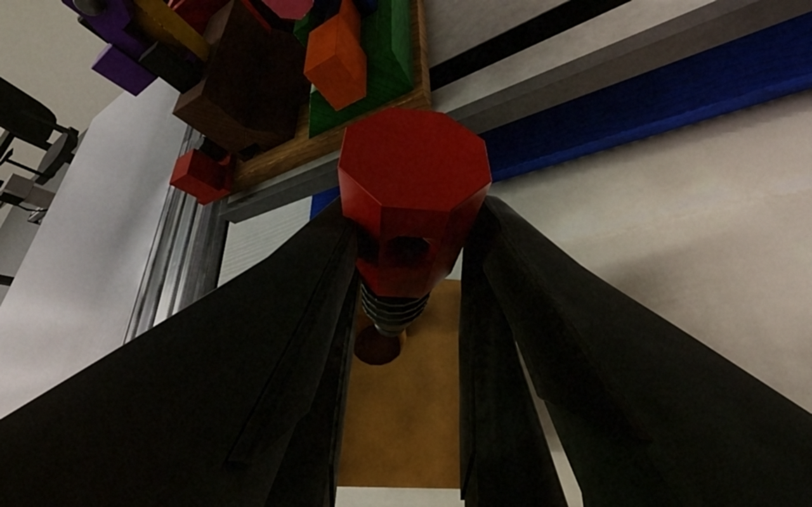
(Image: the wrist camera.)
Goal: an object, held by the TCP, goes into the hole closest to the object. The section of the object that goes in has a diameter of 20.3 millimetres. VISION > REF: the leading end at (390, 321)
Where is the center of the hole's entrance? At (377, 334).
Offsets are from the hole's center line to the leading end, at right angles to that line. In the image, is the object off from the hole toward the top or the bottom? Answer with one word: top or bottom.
top
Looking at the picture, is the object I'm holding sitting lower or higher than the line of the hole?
higher
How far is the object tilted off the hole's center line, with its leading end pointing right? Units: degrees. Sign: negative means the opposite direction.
-1
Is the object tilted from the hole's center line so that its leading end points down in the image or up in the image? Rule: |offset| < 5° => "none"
Down
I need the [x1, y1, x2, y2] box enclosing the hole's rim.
[348, 306, 405, 365]
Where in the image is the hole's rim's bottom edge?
(376, 365)
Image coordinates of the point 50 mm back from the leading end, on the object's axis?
(402, 245)
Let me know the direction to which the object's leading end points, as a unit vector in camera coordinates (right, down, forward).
[-0.10, 0.54, 0.83]
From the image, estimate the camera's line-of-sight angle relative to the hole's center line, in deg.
10°
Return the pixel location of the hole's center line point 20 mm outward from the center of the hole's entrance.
(377, 323)
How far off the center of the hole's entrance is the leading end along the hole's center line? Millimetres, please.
Hard to tell when looking along the axis: roughly 0 to 8 mm. A look from the side would settle it.
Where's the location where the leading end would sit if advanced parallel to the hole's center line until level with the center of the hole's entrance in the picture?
(390, 322)
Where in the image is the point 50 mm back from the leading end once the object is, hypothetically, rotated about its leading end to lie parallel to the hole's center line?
(399, 273)
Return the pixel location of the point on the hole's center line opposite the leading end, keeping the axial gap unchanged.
(377, 334)
